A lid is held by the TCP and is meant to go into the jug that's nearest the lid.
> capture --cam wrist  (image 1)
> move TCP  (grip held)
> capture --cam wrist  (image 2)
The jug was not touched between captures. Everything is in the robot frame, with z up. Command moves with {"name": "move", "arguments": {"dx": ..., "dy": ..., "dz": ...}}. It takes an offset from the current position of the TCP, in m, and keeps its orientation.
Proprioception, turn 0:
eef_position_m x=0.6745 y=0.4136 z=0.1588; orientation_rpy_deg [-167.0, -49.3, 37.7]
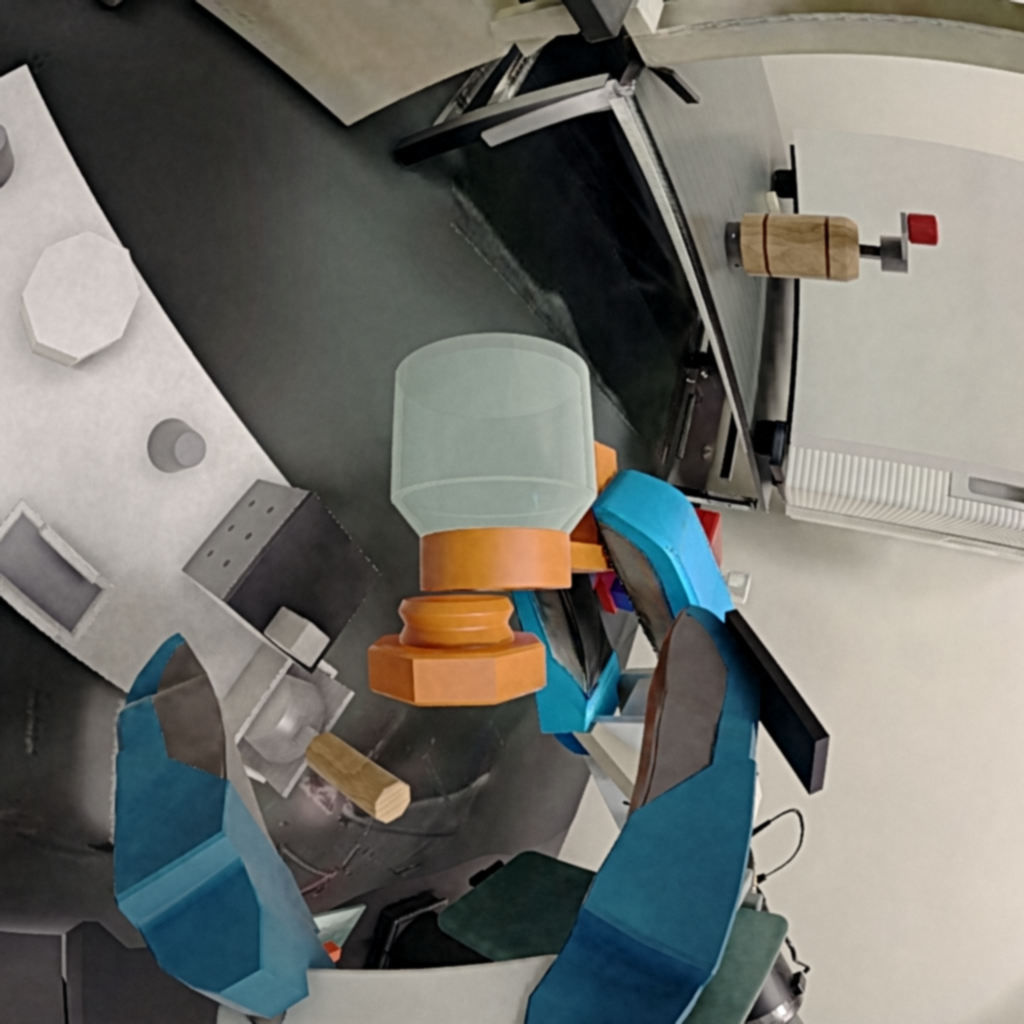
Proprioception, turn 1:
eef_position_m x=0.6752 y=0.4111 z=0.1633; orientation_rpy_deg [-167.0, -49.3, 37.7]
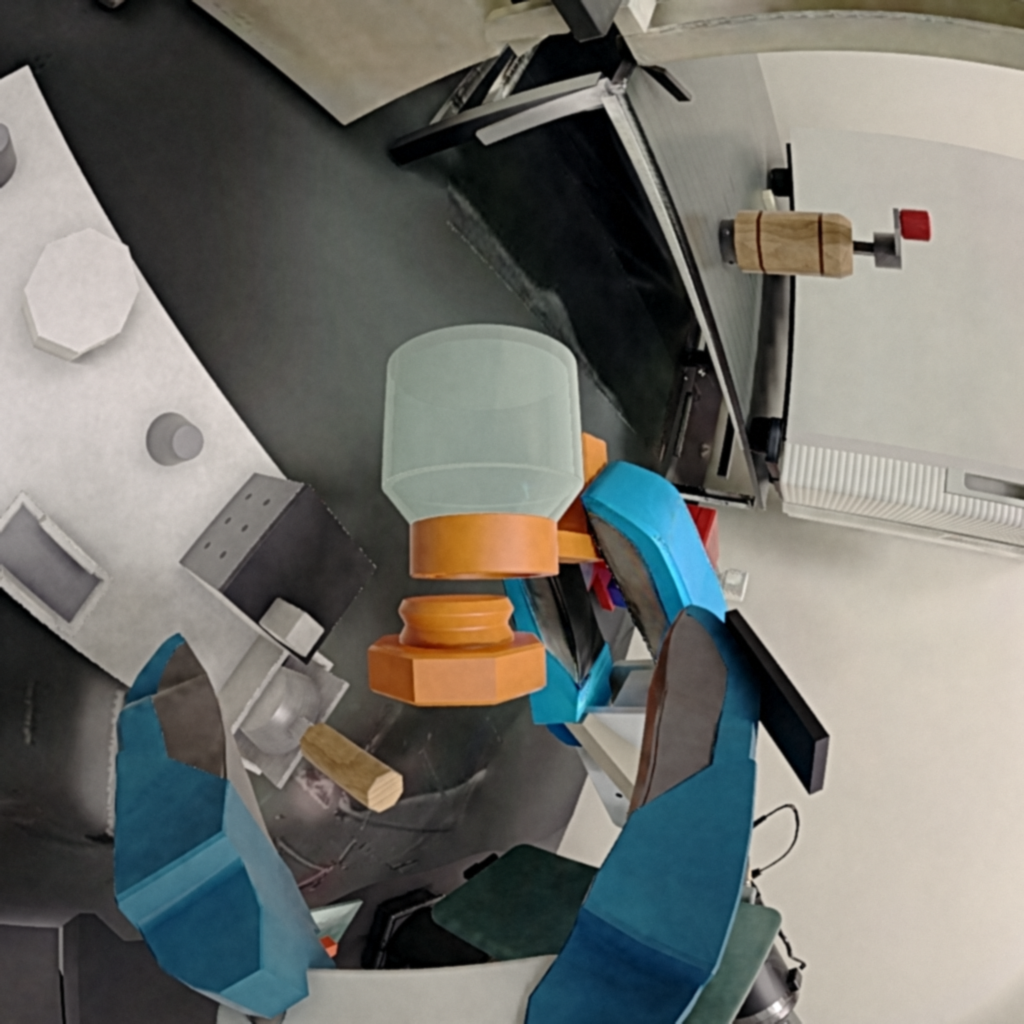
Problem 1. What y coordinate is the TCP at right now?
0.4111 m
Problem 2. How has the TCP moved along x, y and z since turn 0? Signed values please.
x=0.0007 y=-0.0025 z=0.0045
